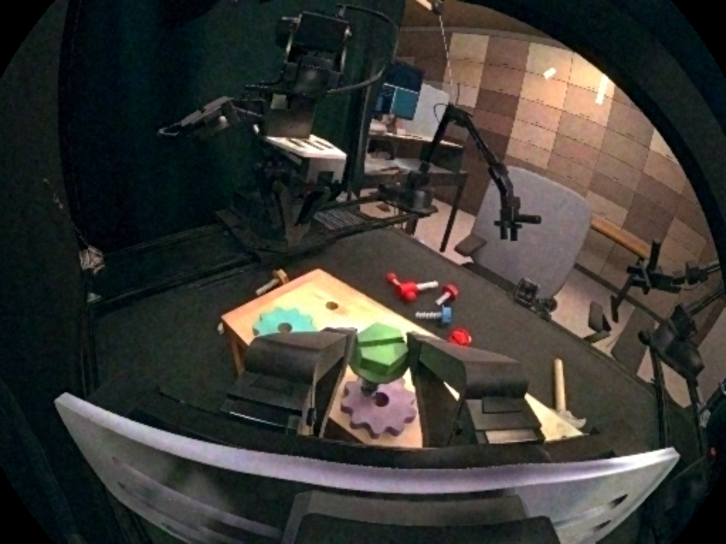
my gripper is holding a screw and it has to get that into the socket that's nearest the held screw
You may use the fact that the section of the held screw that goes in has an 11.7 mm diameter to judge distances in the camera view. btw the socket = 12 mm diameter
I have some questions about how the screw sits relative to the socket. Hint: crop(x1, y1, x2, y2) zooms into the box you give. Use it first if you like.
crop(290, 310, 440, 460)
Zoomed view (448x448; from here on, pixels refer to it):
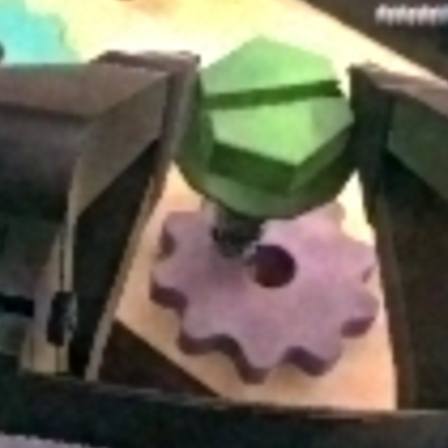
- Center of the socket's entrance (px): (270, 265)
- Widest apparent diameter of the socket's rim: 53 px
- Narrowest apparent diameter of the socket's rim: 43 px
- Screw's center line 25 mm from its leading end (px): (247, 187)
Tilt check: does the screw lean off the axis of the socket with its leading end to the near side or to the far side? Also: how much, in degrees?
10 degrees to the far side
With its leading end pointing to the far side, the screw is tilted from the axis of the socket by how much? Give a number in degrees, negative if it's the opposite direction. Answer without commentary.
10
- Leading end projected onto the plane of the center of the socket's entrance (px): (230, 247)
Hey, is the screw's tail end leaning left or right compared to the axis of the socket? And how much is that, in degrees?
0 degrees
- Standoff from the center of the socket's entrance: 0.0036 m
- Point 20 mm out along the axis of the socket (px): (290, 215)
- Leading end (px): (233, 238)
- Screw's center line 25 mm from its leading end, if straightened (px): (254, 171)
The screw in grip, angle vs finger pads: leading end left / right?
Left
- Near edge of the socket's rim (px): (263, 286)
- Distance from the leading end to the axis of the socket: 0.0100 m
